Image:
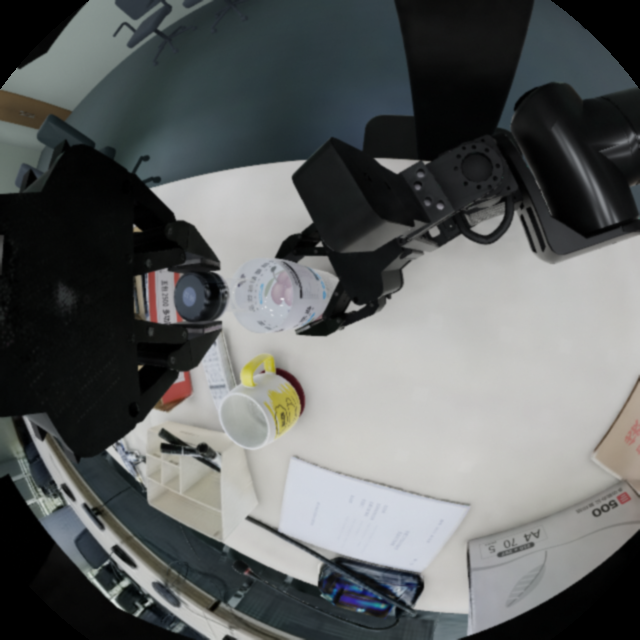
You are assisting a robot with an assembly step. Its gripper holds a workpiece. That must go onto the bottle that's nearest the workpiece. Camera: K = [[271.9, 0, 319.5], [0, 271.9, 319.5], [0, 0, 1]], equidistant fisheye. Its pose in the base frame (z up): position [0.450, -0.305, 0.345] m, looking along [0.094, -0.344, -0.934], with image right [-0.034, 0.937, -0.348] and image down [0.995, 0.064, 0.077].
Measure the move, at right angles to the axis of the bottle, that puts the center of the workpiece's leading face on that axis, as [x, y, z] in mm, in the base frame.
[-0.8, -1.7, 0.0]
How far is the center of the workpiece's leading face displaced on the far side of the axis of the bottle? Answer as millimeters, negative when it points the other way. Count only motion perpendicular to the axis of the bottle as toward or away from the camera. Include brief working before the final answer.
Leading end at (210, 296), bottle at (230, 294)
Gap along the axis ≈ 23.2 mm
Pushed straight on, it lands at (232, 296)
Its miss has a component of 1.8 px nearer to the camera
Scale that way ≈ 1.06 px/mm
Offset = 1.8 / 1.06 = 1.7 mm
Final answer: -1.7
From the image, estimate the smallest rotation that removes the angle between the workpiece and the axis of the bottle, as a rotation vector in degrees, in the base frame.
[3, 0, 0]
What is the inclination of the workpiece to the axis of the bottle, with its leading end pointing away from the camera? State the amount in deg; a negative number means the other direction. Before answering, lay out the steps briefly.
If it were straight, the workpiece would be seen about 43° from end-on
It's seen about 40° from end-on
Its rear end leans 43 - 40 = 3° nearer to the camera, so its leading end points further from the camera
Final answer: 3
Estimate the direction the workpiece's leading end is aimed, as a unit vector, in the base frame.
[0.00, -0.06, -1.00]
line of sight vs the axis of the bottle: 39 degrees
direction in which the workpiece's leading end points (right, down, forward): [0.29, -0.08, 0.95]
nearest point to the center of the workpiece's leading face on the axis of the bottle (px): (208, 295)
